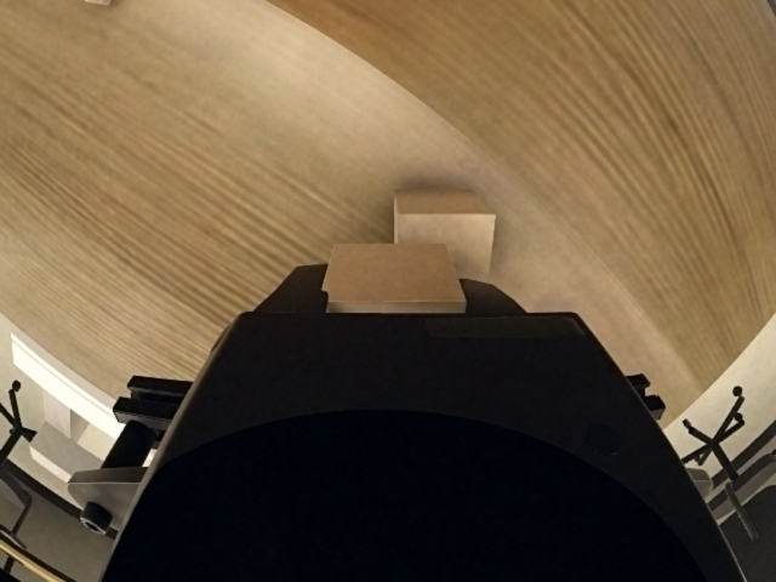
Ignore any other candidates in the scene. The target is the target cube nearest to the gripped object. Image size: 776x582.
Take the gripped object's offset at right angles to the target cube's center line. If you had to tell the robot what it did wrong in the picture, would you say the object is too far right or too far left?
I'd say it's too far left.
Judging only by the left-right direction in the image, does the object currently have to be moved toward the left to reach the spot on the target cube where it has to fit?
No
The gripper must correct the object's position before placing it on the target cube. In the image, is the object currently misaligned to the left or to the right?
To the left
